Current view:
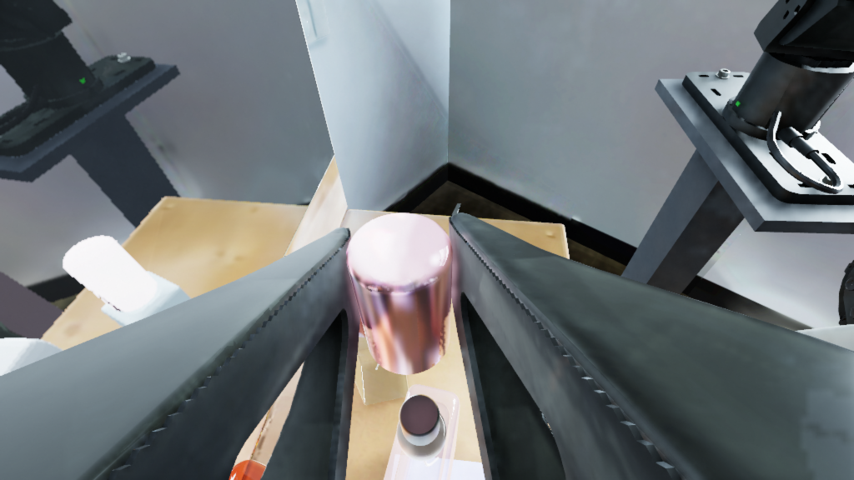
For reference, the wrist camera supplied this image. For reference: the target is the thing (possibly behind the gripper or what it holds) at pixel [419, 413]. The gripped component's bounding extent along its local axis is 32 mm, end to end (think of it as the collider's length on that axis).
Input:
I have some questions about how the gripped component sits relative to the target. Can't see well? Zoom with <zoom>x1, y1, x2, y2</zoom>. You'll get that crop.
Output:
<zoom>240, 190, 530, 480</zoom>
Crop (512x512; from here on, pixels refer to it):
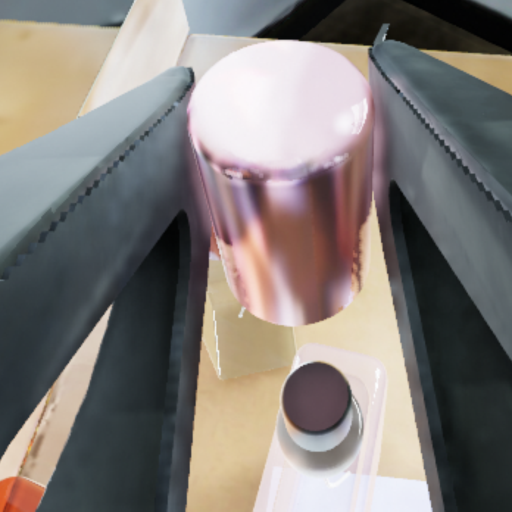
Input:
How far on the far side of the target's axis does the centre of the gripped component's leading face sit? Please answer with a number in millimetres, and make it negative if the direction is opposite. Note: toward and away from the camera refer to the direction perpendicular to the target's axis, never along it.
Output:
7.3
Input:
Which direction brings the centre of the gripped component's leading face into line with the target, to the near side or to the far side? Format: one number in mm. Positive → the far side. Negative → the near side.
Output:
-7.3
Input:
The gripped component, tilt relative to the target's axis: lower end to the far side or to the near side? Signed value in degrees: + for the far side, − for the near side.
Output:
-3.5
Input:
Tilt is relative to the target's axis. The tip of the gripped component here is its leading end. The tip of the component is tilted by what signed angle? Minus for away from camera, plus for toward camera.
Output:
+3.5°
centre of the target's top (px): (315, 395)
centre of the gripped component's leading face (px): (297, 258)
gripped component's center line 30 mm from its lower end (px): (279, 98)
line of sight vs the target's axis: 17.4 degrees
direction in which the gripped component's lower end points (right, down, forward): [0.03, 0.71, 0.70]
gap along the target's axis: 32.0 mm
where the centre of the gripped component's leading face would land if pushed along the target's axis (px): (309, 349)
